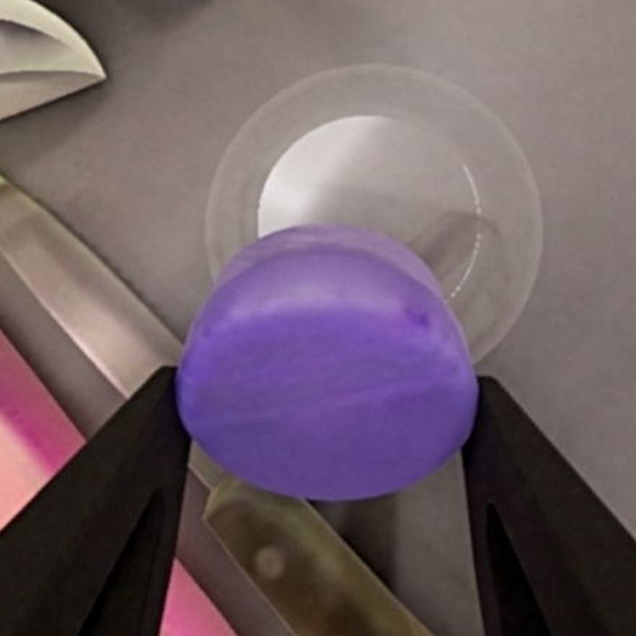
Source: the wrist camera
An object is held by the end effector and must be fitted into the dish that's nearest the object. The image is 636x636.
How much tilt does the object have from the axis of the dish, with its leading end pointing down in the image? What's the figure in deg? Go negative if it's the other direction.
-27
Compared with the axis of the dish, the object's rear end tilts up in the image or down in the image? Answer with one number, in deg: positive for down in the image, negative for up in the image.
27
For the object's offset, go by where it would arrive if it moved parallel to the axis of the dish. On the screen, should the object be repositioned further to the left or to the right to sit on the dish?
It should be repositioned further to the right.
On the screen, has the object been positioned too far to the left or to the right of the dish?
It has been positioned too far to the left.
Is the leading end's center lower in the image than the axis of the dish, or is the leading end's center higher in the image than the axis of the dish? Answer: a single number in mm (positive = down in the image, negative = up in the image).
12.6
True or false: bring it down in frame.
False
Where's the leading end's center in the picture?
[325, 320]
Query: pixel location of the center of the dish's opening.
[369, 233]
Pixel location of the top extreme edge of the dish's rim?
[371, 73]
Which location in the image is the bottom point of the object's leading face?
[326, 400]
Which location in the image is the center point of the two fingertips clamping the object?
[323, 397]
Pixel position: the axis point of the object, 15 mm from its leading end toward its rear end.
[323, 394]
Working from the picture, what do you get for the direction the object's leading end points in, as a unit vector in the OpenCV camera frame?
[0.08, -0.51, 0.86]
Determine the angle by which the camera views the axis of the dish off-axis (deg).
7 degrees
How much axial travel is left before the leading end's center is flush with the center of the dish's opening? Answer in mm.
Can't tell exactly from nearly end-on: roughly 6 to 18 mm. A side view would settle it.
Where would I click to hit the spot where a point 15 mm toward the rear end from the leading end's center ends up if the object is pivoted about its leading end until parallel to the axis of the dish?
[323, 350]
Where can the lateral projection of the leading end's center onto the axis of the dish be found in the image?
[373, 242]
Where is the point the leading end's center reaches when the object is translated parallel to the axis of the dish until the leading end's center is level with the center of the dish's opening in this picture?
[327, 301]
